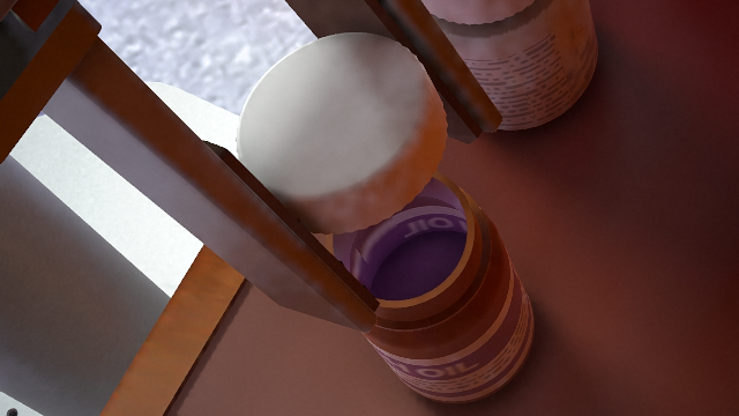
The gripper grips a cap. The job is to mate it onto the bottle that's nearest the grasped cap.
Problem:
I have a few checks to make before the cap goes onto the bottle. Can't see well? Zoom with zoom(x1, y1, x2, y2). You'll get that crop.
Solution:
zoom(160, 0, 560, 400)
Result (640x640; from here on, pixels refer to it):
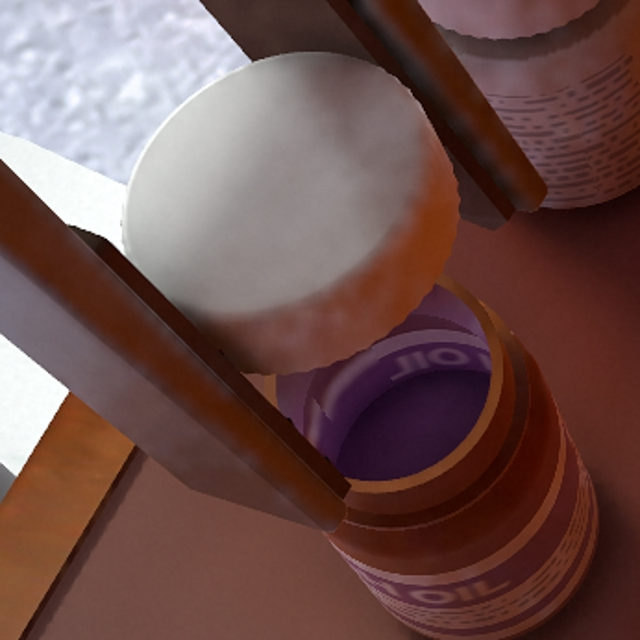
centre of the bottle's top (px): (382, 376)
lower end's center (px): (304, 234)
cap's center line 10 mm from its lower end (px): (272, 184)
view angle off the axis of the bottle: 24°
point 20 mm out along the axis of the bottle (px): (345, 318)
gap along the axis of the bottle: 39.1 mm
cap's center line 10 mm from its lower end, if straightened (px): (281, 198)
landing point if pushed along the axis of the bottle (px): (380, 357)
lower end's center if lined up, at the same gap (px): (306, 255)
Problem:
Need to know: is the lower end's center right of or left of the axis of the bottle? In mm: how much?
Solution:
left, 0.3 mm
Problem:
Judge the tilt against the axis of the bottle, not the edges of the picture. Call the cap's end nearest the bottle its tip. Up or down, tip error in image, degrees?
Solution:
Down 11°
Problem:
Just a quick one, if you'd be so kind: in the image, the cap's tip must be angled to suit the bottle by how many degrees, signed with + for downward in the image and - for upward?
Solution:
-11°
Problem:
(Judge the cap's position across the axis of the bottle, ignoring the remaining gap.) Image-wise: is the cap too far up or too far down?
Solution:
Too far up
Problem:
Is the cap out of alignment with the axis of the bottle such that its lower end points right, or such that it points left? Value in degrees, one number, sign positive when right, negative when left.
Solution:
6
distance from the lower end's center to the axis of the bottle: 2.6 mm
